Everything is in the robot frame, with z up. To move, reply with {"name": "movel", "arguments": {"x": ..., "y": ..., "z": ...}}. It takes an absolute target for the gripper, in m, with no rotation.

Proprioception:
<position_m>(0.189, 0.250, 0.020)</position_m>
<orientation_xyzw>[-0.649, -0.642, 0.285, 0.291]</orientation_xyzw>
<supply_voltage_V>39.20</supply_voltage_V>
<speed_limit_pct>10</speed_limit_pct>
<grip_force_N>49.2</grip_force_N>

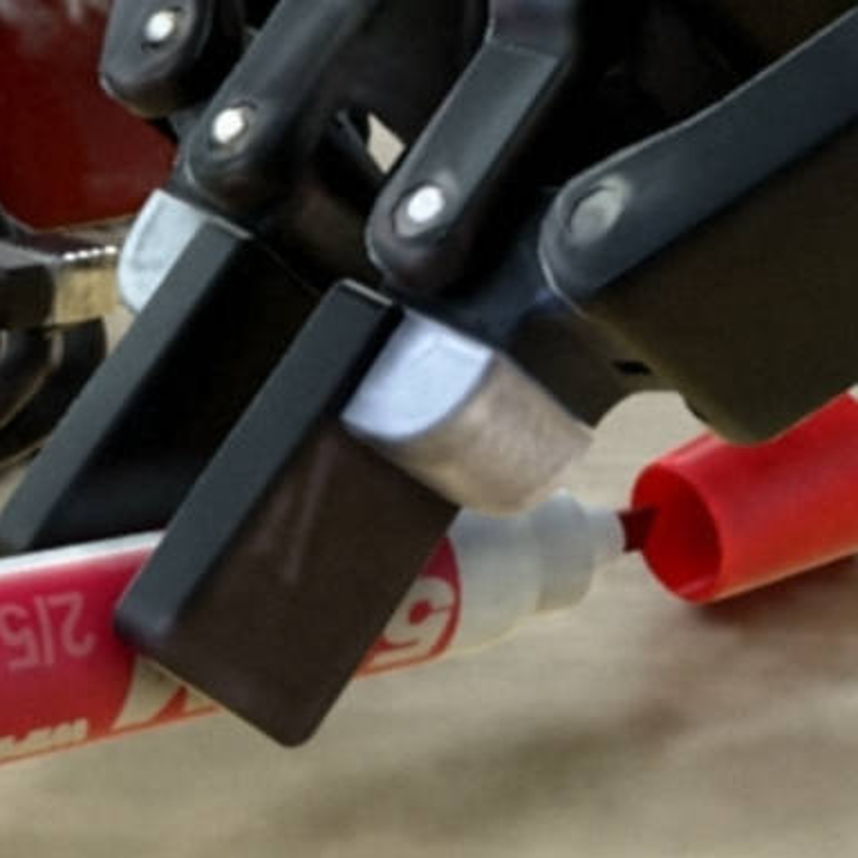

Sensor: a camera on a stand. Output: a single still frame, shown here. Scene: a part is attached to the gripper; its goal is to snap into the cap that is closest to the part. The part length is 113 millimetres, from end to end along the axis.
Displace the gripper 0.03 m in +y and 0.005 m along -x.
{"name": "movel", "arguments": {"x": 0.184, "y": 0.280, "z": 0.020}}
